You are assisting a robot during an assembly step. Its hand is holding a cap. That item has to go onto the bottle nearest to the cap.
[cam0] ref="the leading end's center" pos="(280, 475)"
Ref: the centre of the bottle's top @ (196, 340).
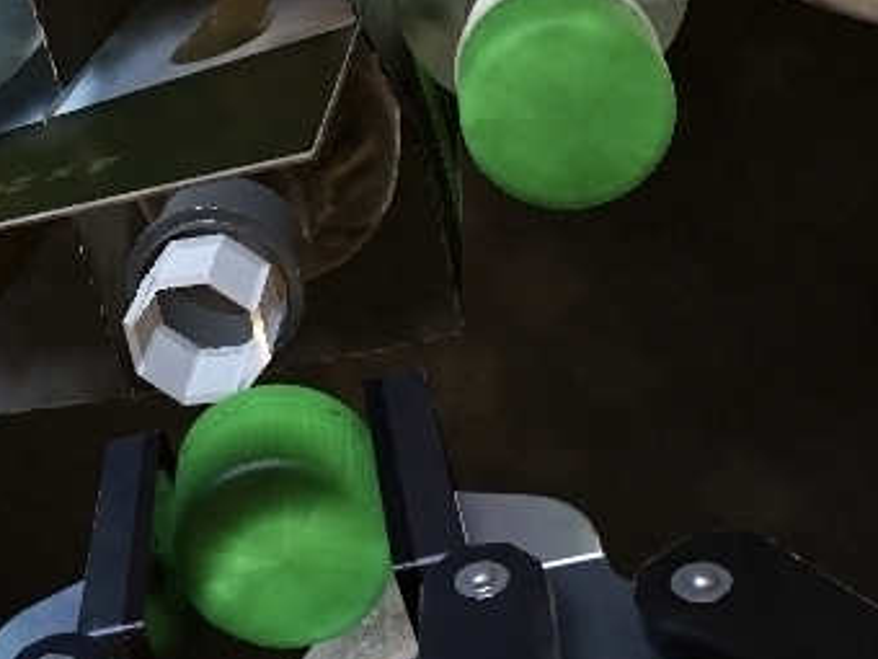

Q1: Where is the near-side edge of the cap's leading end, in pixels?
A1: (307, 386)

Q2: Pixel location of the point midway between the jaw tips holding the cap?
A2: (284, 470)

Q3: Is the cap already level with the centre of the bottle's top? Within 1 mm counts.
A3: no

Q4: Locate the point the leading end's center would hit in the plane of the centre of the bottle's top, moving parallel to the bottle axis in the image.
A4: (296, 402)

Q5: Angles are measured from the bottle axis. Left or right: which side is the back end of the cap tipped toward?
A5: Right

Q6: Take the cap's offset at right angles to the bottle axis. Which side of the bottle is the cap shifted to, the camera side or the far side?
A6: The far side, 4 mm.

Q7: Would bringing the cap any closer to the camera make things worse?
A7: No

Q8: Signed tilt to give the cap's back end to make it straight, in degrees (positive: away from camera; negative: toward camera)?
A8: +3°

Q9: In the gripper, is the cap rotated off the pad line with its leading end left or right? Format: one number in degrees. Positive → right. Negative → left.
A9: 0

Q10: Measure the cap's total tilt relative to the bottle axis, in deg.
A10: 8
